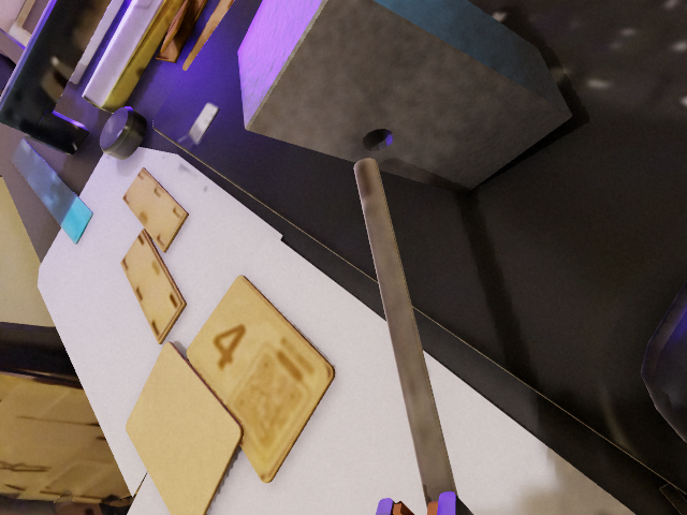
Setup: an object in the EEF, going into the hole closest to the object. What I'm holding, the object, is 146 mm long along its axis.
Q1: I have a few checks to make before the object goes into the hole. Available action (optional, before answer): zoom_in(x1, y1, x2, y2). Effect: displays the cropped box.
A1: zoom_in(280, 100, 460, 280)
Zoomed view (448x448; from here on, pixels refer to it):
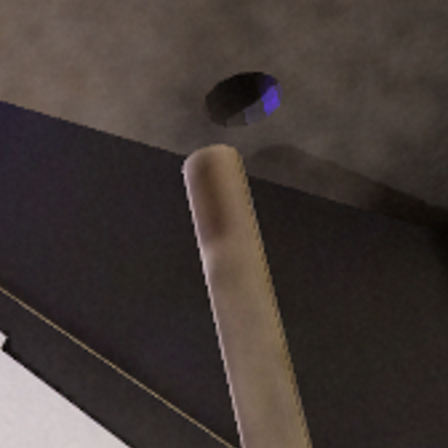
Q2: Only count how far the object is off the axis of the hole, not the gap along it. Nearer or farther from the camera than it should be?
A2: farther
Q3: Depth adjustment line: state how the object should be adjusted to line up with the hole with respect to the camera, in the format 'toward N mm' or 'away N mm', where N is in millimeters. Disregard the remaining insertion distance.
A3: toward 4.8 mm
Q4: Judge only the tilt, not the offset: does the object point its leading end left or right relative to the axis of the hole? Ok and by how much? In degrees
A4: 0°
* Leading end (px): [211, 163]
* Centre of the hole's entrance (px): [243, 100]
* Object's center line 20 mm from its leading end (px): [241, 292]
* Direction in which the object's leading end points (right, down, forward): [-0.17, -0.90, 0.41]
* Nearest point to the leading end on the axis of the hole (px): [250, 130]
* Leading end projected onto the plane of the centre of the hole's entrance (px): [205, 134]
